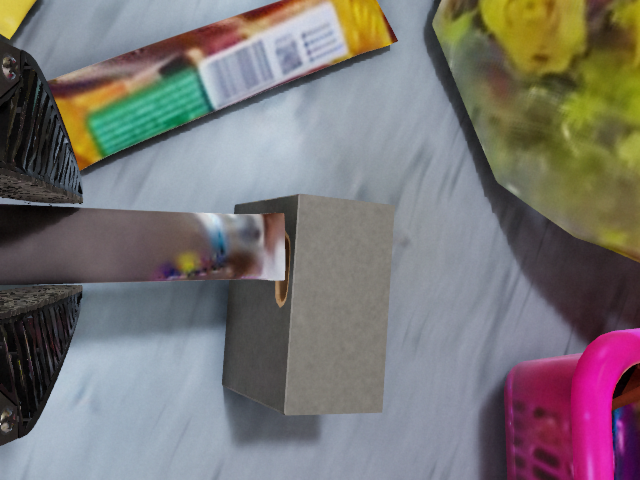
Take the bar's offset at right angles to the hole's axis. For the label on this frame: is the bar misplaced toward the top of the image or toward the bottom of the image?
Top

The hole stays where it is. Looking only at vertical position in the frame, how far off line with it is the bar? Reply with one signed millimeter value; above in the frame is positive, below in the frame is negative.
+7.5 mm

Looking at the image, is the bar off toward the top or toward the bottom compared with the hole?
It's off toward the top of the image.

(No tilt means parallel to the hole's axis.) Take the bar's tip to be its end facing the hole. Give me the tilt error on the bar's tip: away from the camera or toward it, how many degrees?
Away from the camera, 12.3°

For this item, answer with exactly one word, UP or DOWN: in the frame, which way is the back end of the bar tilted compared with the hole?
DOWN

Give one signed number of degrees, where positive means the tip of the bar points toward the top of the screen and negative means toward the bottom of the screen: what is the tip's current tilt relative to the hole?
3.8

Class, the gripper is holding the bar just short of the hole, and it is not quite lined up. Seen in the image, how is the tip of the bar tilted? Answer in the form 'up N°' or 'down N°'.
up 3.8°

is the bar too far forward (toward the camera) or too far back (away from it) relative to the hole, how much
too far forward, 6.5 mm

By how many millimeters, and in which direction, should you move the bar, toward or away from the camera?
6.5 mm away from the camera

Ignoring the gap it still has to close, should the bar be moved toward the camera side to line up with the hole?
No
